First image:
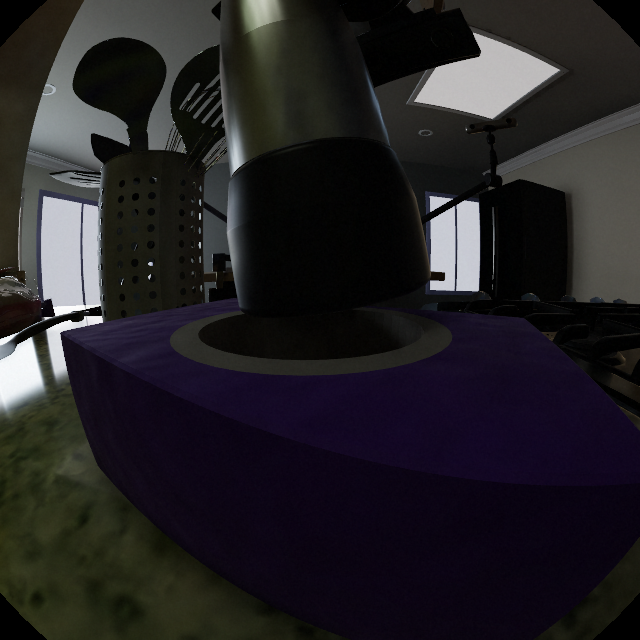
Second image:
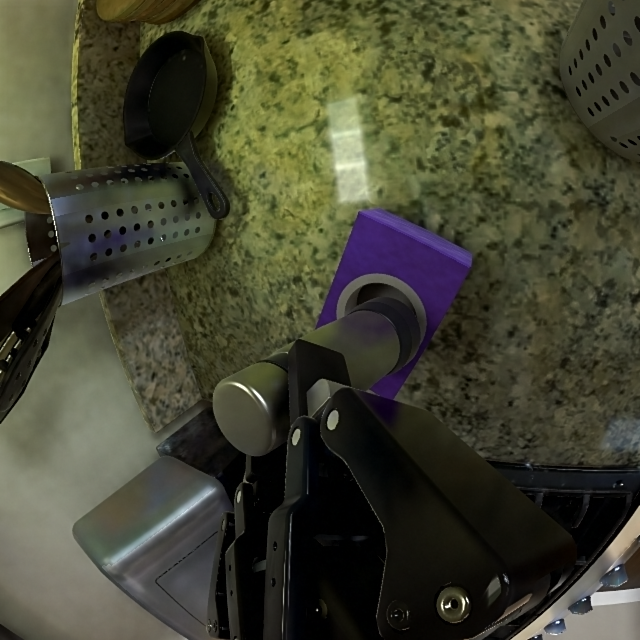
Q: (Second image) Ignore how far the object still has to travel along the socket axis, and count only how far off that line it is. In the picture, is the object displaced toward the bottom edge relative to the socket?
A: Yes

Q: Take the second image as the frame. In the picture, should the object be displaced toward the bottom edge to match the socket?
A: No

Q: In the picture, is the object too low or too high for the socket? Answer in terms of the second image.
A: It's too low in the picture.

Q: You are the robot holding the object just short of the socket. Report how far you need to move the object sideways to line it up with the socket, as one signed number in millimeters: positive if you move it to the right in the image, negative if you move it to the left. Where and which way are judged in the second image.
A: -8 mm

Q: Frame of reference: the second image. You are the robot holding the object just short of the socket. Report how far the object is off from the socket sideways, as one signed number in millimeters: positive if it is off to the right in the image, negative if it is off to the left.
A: +8 mm

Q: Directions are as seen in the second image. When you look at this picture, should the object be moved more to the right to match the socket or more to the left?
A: left

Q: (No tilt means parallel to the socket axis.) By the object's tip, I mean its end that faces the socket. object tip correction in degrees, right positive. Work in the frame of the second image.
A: -5

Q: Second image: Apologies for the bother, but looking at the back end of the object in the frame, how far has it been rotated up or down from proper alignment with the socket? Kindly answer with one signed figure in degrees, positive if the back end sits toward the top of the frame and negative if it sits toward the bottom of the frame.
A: +9°

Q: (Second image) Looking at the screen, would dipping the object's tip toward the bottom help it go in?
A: No
